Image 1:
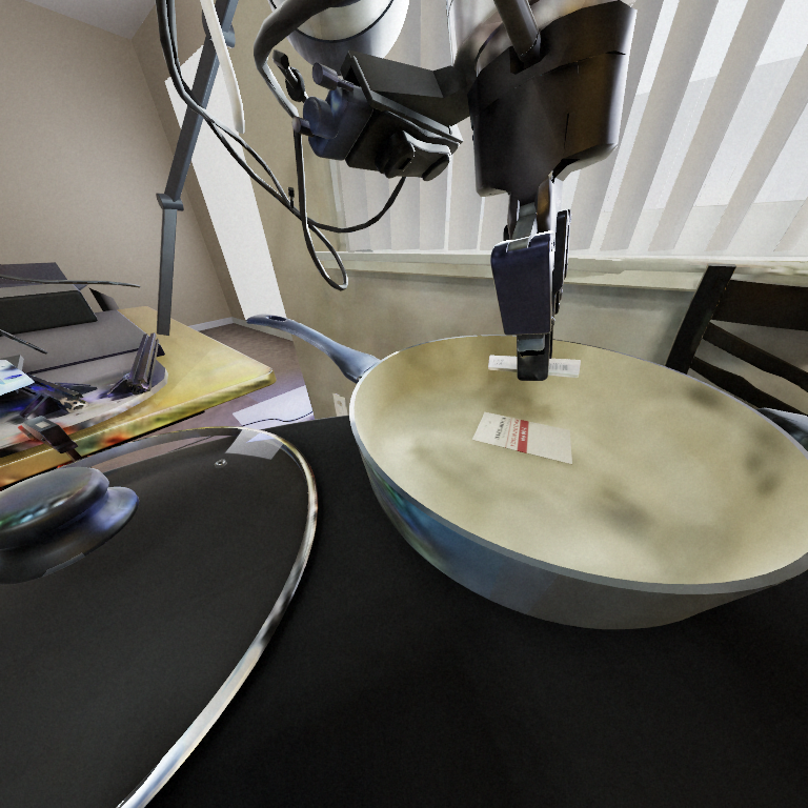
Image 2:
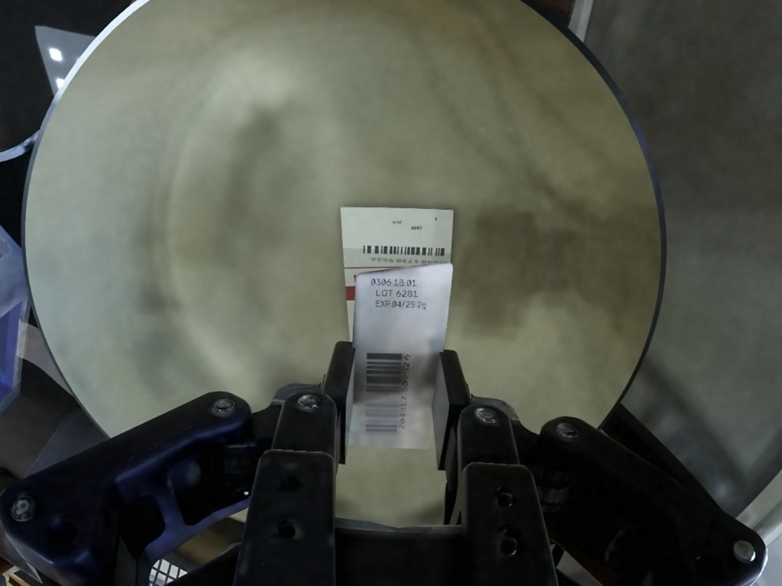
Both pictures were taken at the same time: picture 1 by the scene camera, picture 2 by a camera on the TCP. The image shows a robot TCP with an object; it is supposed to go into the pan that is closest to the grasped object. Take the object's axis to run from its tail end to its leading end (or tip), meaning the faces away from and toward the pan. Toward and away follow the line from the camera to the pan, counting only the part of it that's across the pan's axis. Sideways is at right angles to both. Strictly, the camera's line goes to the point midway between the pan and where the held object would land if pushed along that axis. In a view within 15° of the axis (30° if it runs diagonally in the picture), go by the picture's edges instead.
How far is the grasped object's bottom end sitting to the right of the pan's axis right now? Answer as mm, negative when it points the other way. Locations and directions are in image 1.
-5.0
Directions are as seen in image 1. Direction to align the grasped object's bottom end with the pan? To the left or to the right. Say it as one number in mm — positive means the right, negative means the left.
+5.0
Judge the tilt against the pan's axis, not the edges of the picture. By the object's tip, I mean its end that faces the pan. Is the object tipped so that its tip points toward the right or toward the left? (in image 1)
Its tip points toward the right.
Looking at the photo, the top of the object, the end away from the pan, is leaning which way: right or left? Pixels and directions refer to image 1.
left
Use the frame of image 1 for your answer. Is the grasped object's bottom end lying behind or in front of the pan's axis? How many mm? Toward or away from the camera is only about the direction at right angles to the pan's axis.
28.3 mm behind
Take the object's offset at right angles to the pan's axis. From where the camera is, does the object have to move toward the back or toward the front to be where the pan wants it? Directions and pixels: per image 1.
front
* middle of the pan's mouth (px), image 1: (530, 390)
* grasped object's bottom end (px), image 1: (529, 366)
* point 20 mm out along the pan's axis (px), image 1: (536, 366)
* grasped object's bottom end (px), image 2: (394, 364)
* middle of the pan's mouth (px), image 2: (312, 361)
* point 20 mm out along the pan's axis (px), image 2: (303, 399)
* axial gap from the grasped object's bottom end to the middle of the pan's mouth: 7.3 mm
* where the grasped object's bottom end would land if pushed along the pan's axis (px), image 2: (393, 351)
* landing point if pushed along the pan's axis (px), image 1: (527, 374)
